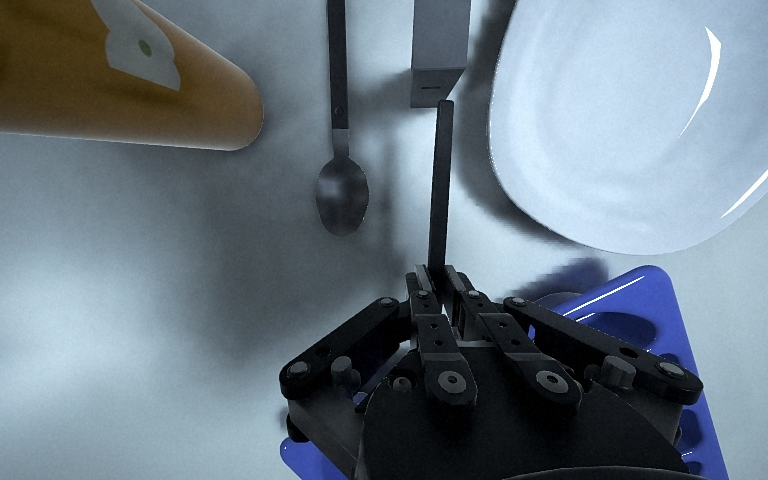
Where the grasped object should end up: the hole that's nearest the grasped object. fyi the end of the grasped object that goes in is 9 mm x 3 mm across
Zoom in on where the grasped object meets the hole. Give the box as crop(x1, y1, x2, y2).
crop(390, 60, 490, 160)
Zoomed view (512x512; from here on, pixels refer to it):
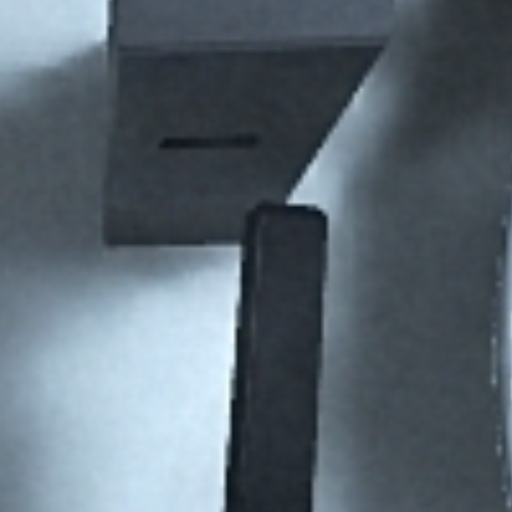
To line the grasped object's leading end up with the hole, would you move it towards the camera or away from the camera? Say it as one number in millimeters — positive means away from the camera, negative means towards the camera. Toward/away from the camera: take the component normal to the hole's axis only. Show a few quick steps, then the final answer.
Leading end at (287, 204), hole at (211, 142)
Gap along the axis ≈ 6.7 mm
Pushed straight in, it lands at (291, 129)
Its miss has a component of 7.8 px towards the camera
Scale that way ≈ 2.72 px/mm
Offset = 7.8 / 2.72 = 2.9 mm
So: 2.9
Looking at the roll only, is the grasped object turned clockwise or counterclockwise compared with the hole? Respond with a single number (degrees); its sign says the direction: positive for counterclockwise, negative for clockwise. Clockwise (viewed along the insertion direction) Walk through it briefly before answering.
Across its leading end, its midline runs from (251, 200) to (322, 208)
Matched to the hole, that would run from (245, 205) to (329, 203)
So it's rolled about 25° clockwise
So: -25
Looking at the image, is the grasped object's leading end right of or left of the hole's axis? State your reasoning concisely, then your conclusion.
Leading end at (287, 204), hole at (211, 142)
Gap along the axis ≈ 6.7 mm
Pushed straight in, it lands at (291, 129)
Its miss has a component of 80.0 px right
Scale that way ≈ 10.08 px/mm
Offset = 80.0 / 10.08 = 7.9 mm
So: Right
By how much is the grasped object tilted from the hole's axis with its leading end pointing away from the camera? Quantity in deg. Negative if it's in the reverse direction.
1
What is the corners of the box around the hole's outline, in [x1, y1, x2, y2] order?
[159, 134, 264, 149]
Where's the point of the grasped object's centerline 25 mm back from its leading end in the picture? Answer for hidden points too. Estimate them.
(271, 465)
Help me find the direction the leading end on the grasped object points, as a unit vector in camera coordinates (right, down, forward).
[0.00, -0.96, -0.28]
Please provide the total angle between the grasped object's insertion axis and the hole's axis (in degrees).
1 degree
